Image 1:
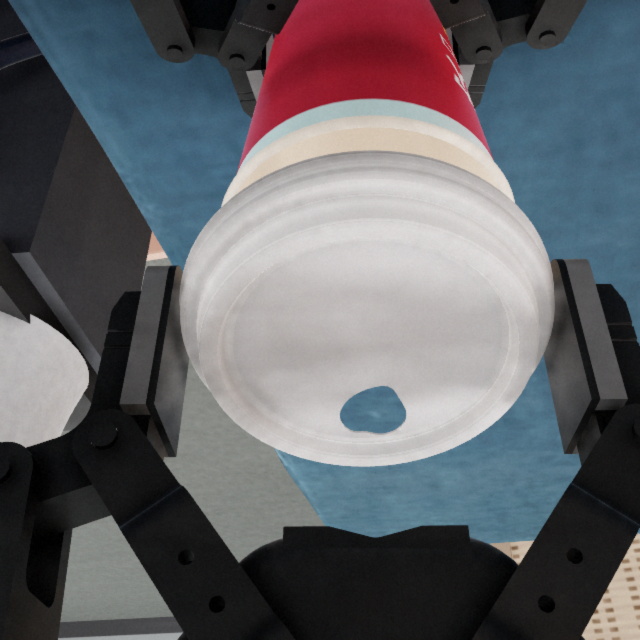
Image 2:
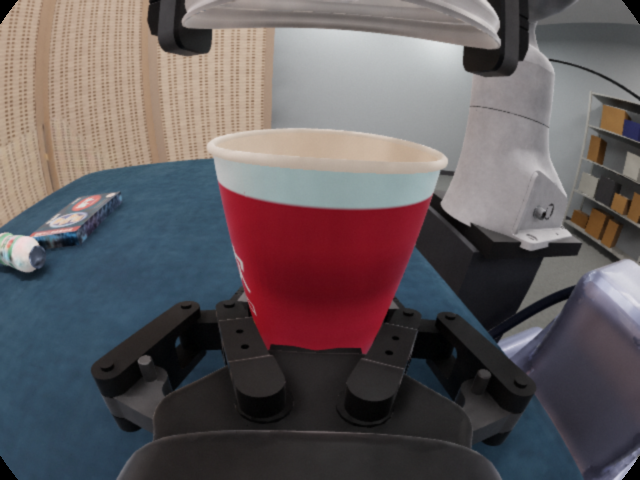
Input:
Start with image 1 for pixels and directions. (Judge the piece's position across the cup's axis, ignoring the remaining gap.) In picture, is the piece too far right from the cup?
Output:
No
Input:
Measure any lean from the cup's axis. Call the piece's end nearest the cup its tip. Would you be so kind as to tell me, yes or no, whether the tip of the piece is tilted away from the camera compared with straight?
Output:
Yes
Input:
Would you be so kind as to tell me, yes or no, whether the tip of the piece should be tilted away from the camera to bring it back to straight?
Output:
No
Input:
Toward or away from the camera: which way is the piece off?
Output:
Toward the camera
